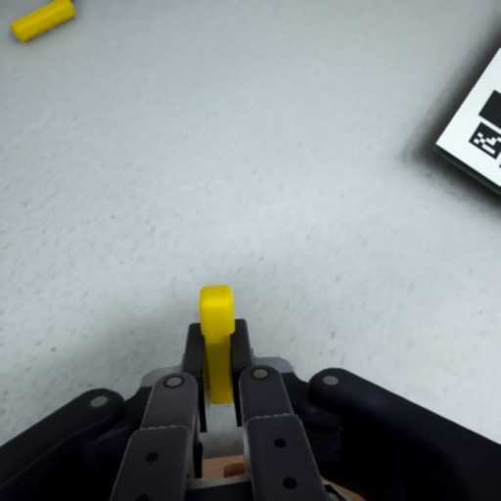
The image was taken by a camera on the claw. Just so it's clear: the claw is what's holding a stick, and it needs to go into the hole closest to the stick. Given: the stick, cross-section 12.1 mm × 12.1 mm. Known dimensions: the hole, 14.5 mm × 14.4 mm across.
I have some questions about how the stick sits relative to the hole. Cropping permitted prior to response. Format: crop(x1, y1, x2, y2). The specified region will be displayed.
crop(50, 231, 320, 501)
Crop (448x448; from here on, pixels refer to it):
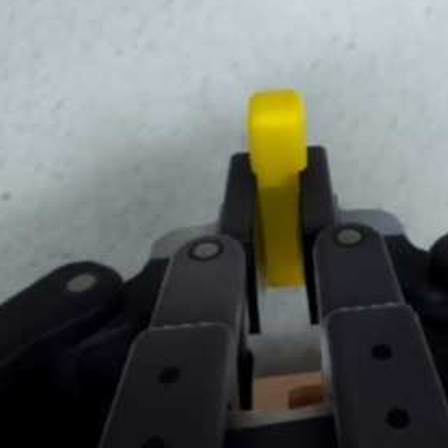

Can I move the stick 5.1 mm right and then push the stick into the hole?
No. Swing the stick's tail end 36° to the far side, pivoting on its leading end. Then make that move, and push it straight in.
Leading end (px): x=287, y=271
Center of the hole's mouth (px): x=316, y=397
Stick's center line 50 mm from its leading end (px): x=275, y=111
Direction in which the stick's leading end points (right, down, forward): [0.02, 0.88, 0.48]
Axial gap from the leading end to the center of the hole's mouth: 30.6 mm
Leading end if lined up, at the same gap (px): x=307, y=269
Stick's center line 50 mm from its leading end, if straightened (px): x=274, y=75
